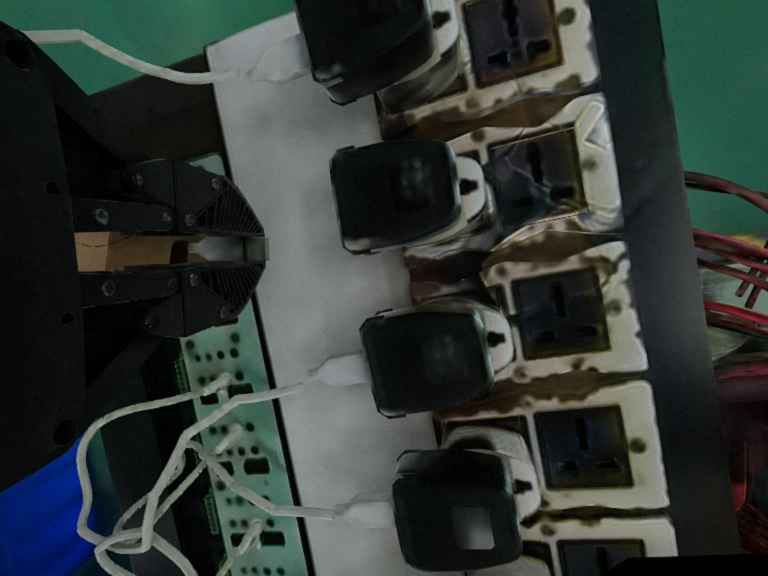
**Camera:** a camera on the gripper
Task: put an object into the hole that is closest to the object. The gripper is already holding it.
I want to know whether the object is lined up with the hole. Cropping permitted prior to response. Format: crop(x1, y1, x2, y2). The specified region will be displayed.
crop(130, 170, 280, 320)
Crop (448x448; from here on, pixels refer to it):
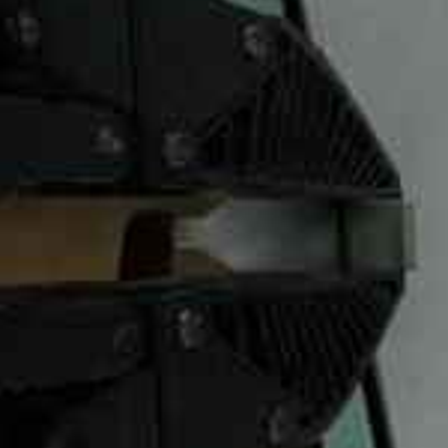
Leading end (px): [180, 233]
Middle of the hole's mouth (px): [145, 267]
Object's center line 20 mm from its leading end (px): [285, 235]
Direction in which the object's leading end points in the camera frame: [-0.99, -0.03, 0.12]
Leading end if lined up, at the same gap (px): [157, 270]
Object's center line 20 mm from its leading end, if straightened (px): [280, 260]
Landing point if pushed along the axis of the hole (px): [168, 230]
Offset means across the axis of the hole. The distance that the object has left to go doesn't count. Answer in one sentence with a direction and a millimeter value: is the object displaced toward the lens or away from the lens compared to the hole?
It is displaced 3 mm away from the lens.
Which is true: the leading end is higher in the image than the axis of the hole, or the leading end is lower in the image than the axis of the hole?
Higher
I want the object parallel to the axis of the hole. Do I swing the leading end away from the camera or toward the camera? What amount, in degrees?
0 deg
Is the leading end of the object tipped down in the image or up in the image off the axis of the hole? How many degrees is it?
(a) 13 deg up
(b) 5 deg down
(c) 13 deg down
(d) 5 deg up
c
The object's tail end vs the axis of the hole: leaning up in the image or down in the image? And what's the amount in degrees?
13 deg up
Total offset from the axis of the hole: 8 mm
